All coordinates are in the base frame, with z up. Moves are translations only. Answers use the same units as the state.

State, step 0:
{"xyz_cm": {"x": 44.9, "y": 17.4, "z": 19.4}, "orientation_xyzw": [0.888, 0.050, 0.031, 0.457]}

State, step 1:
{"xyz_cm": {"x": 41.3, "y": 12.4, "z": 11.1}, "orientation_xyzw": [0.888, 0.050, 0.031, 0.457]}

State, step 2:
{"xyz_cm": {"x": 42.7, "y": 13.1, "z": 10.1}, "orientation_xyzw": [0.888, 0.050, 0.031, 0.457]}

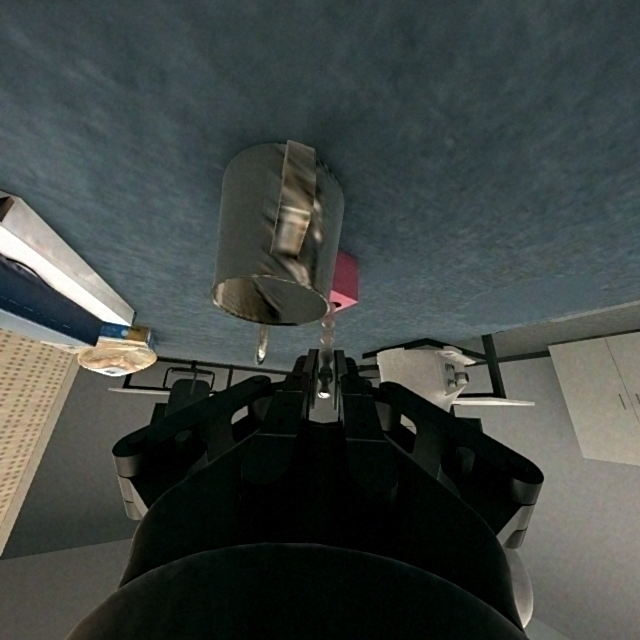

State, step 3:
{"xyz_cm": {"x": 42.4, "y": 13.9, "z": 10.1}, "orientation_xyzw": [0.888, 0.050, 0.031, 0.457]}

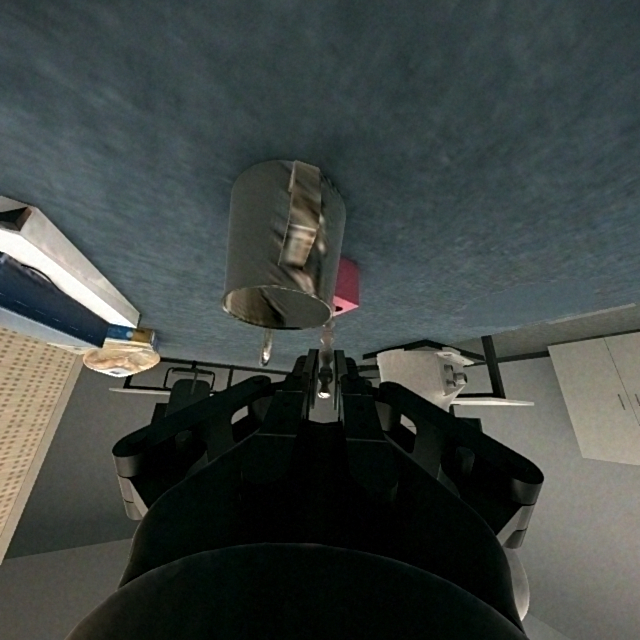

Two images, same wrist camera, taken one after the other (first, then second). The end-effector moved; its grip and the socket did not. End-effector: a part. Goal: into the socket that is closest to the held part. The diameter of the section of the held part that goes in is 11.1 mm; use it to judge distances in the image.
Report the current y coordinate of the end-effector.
13.9 cm
